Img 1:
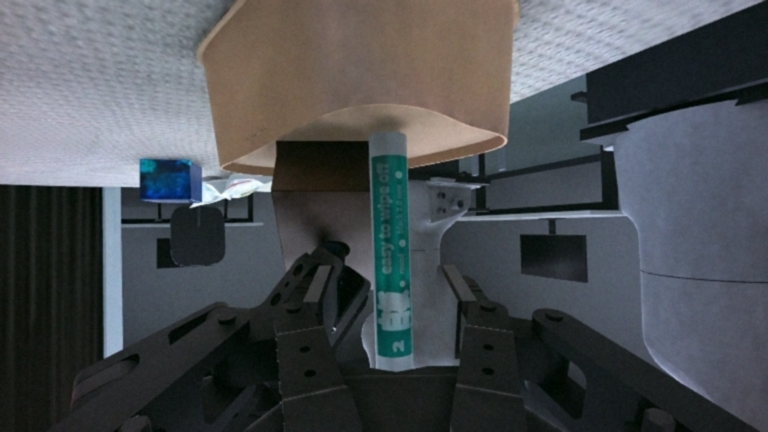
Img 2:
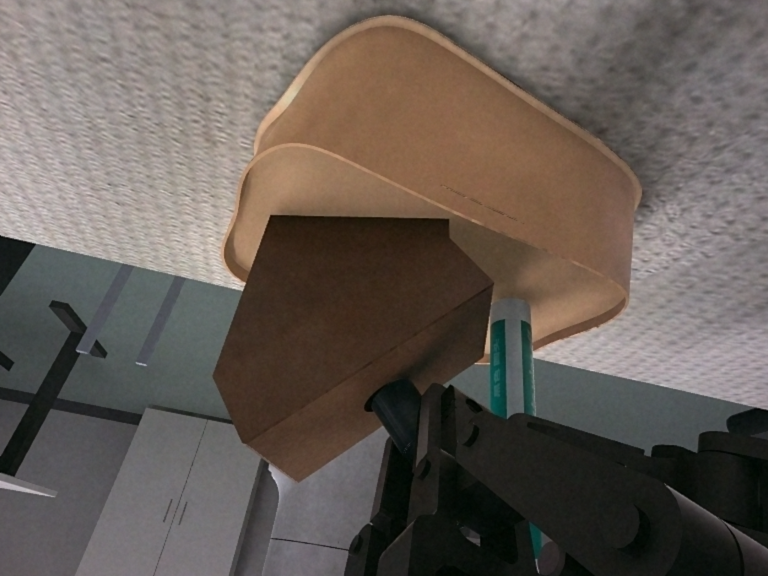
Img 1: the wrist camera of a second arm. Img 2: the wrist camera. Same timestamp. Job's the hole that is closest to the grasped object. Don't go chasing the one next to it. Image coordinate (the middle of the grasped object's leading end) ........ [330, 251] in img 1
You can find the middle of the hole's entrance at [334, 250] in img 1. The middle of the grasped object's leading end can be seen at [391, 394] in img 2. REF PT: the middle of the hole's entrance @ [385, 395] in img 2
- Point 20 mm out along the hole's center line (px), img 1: [334, 282]
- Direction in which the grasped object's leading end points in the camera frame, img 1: [0.01, -0.74, 0.67]
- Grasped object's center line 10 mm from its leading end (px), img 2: [407, 418]
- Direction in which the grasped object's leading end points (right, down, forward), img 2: [-0.51, -0.61, 0.60]
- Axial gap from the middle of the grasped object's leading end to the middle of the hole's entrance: 1.6 mm
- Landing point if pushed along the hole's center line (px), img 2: [389, 390]
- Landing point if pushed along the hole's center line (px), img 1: [331, 248]
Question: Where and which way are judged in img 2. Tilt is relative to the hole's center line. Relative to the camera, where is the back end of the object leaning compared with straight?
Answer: Toward the camera
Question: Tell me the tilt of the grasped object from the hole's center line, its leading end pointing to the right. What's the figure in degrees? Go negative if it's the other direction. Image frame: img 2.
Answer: 0
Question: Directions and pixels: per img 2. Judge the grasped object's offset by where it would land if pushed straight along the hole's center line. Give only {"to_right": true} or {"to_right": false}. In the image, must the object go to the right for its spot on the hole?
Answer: {"to_right": false}
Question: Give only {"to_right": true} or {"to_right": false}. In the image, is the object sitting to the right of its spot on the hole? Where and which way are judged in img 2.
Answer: {"to_right": true}
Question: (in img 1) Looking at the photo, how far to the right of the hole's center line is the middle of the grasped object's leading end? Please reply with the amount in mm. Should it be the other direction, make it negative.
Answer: -1.8
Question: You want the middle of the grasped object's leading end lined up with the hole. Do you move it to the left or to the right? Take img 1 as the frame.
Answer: Right
